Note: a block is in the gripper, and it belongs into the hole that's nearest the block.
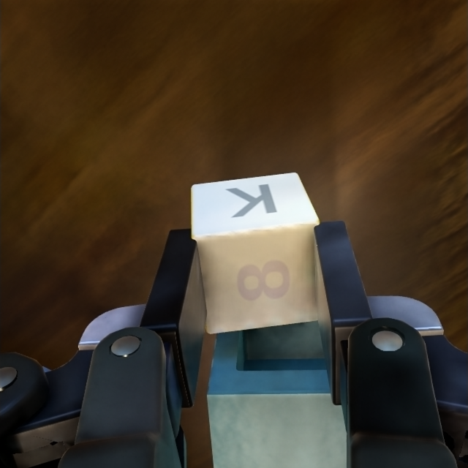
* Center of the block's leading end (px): (258, 295)
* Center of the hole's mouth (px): (292, 338)
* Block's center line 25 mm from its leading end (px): (250, 215)
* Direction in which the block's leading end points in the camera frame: [0.09, 0.86, 0.49]
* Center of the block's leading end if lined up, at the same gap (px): (291, 295)
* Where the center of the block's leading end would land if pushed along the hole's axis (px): (260, 337)
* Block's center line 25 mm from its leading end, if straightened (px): (254, 209)
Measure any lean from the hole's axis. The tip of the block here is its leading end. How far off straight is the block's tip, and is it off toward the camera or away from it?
8.1°, away from the camera
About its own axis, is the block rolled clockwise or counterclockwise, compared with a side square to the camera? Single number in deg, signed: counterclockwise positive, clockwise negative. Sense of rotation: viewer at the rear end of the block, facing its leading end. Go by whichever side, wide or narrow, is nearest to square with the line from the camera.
+3.7
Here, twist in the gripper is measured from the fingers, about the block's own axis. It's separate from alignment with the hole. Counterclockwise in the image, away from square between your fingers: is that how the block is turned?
Yes
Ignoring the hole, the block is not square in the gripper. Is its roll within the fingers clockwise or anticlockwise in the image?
Anticlockwise
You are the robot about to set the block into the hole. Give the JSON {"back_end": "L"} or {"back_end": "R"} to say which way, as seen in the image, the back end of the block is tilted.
{"back_end": "L"}
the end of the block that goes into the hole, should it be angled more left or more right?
left
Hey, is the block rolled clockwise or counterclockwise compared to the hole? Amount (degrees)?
Counterclockwise, 7.1°
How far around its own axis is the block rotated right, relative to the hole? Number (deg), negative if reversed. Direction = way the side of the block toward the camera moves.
+7.1
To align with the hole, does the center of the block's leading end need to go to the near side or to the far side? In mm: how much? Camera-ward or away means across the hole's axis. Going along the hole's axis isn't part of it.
Near side, 0.4 mm
